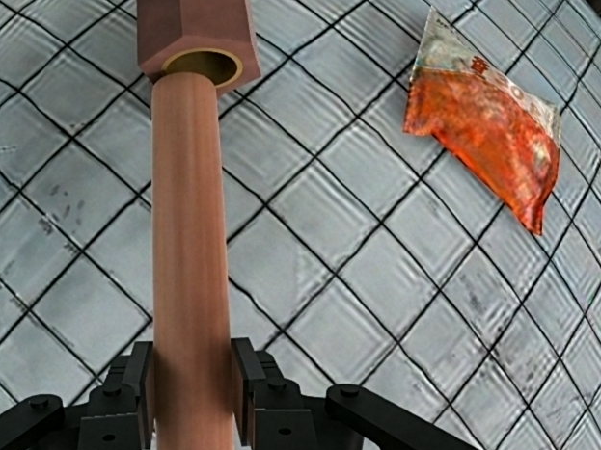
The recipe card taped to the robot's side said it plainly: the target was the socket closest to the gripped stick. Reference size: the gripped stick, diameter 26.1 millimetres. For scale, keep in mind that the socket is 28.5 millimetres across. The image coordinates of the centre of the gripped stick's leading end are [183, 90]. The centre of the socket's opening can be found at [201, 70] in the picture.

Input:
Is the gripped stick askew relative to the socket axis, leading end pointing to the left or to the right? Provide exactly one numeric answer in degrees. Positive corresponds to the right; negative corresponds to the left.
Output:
1
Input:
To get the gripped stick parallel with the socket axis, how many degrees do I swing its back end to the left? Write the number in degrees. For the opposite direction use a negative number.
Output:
-1
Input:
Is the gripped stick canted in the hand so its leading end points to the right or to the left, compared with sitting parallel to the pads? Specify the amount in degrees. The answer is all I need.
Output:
0 degrees
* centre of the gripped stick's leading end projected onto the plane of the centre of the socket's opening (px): [183, 80]
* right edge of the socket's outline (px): [237, 69]
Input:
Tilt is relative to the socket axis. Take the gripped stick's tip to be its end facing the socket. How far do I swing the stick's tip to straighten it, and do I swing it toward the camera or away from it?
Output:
8°, toward the camera
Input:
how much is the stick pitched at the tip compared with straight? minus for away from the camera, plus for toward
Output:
-8°
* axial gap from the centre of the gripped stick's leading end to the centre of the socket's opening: 5.0 mm
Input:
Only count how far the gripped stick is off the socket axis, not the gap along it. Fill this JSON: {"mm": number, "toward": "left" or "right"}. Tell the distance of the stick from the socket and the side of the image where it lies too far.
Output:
{"mm": 7.9, "toward": "left"}
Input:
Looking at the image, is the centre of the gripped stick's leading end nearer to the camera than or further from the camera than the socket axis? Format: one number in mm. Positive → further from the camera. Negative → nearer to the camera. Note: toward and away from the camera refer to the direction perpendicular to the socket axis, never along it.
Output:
7.1
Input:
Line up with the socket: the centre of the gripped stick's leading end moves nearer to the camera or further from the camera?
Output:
nearer
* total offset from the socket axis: 10.6 mm
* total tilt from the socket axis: 9 degrees
